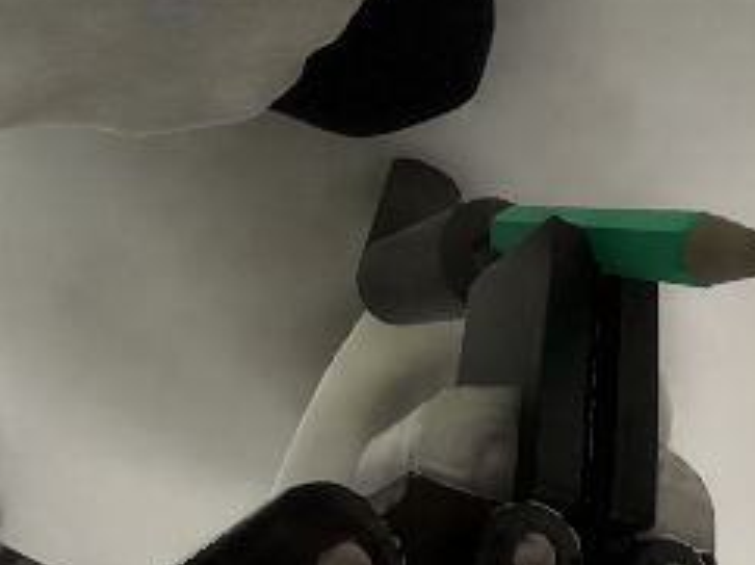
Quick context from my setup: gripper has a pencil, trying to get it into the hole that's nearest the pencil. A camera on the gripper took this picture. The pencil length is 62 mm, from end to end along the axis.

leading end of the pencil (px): [510, 232]
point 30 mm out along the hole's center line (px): [588, 230]
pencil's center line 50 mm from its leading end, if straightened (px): [715, 166]
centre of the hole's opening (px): [495, 255]
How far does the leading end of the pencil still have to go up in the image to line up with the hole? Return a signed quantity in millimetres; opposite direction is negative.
-2.9
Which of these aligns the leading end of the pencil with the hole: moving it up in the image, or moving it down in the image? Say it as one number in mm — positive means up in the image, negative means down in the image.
-2.9
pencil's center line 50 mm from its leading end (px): [722, 251]
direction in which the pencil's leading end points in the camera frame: [-0.43, 0.01, 0.90]
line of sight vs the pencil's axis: 27 deg
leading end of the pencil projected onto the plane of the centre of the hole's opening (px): [489, 239]
